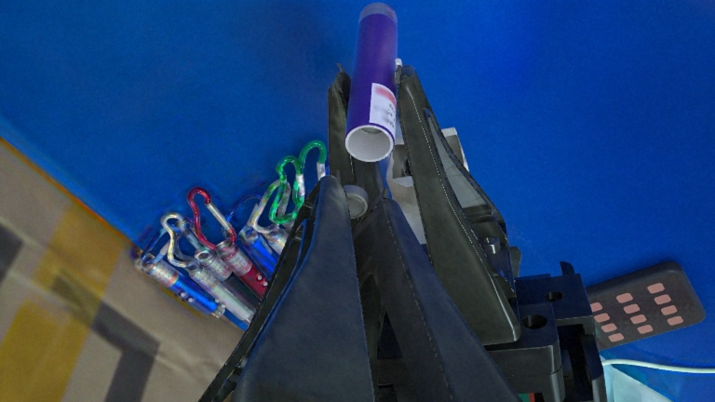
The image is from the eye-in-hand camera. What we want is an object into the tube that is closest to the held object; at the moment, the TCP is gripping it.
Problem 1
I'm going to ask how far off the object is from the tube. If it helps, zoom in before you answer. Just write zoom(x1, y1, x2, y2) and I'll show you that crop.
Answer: zoom(280, 90, 420, 230)
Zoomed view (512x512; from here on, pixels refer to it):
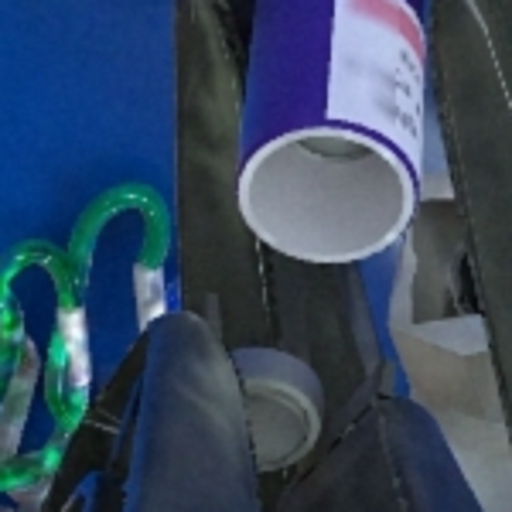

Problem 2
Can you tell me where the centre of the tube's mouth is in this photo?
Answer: [326, 195]

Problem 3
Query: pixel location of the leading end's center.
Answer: [255, 394]

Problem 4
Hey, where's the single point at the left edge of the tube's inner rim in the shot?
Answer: [248, 190]

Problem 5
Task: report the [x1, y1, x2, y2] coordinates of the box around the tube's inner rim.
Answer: [248, 134, 404, 254]

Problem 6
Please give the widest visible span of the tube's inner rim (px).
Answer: 156 px

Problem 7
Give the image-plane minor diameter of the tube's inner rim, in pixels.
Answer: 119 px

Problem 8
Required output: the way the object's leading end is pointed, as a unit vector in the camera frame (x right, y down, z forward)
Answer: [-0.01, -0.68, 0.74]

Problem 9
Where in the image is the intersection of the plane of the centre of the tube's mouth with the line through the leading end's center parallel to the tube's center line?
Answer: [268, 226]

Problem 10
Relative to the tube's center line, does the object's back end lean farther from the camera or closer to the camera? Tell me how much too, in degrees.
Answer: closer, 3 deg

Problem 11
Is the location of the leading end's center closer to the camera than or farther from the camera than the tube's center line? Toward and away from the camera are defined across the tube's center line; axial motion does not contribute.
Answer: farther

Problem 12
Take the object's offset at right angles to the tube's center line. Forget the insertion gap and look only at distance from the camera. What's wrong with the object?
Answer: Too far from the camera.

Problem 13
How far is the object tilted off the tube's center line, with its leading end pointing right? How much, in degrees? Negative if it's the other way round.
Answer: -3
